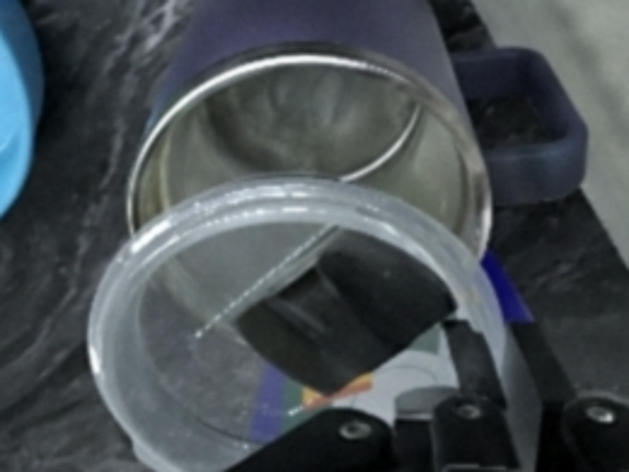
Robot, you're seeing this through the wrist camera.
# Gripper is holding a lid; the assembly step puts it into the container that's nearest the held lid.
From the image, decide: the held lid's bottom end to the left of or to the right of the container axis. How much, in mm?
2 mm left
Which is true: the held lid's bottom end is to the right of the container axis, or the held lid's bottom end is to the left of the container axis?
Left
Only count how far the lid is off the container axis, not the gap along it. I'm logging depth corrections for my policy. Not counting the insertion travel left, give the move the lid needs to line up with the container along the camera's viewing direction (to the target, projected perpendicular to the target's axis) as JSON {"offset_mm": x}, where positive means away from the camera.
{"offset_mm": -9}
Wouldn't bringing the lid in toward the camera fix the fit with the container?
Yes
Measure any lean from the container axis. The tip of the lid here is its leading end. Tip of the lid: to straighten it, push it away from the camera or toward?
Toward
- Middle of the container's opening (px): (308, 231)
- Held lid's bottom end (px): (298, 323)
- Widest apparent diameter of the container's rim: 338 px
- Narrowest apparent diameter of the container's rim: 283 px
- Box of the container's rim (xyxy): [140, 70, 478, 355]
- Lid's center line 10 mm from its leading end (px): (297, 351)
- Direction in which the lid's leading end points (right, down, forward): [0.01, -0.60, 0.80]
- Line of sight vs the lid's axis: 38°
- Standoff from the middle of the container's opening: 25 mm
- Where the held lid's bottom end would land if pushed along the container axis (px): (301, 259)
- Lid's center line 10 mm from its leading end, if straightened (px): (297, 352)
